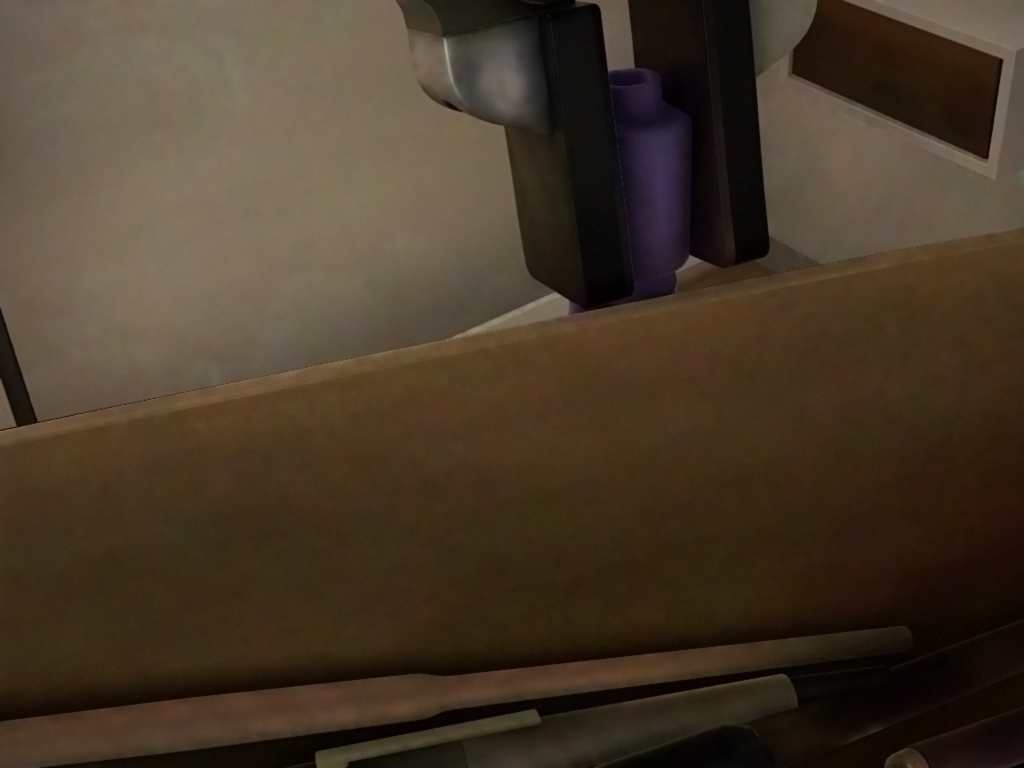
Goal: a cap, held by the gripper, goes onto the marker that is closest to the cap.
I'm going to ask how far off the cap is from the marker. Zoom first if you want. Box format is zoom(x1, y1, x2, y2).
zoom(370, 0, 860, 490)
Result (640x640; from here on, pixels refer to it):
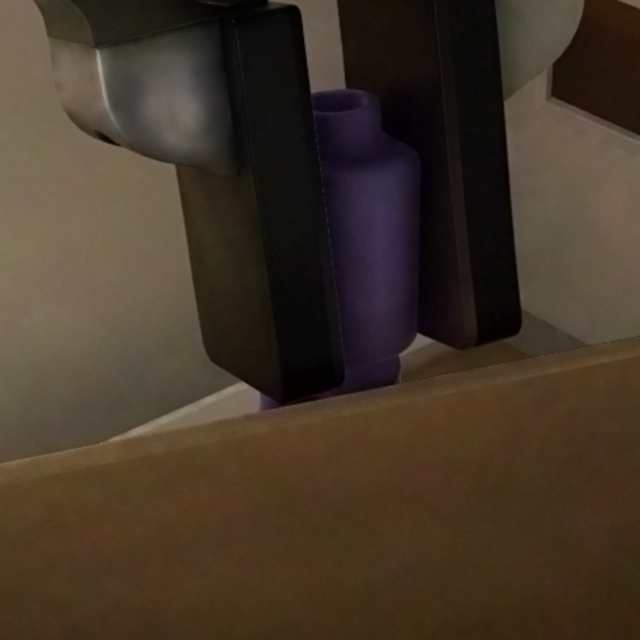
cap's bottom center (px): (344, 338)
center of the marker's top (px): (331, 360)
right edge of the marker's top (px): (402, 362)
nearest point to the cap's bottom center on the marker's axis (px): (333, 304)
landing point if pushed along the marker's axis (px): (341, 394)
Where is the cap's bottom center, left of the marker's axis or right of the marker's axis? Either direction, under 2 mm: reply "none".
none
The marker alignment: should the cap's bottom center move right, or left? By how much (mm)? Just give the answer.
left, 1.2 mm
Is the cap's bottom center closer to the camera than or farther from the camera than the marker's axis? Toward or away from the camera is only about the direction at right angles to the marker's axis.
closer
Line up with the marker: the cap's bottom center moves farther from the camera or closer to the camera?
farther
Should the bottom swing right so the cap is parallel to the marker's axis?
no
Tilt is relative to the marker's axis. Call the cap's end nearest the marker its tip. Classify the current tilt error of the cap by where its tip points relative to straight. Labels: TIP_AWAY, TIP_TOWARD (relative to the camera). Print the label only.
TIP_TOWARD
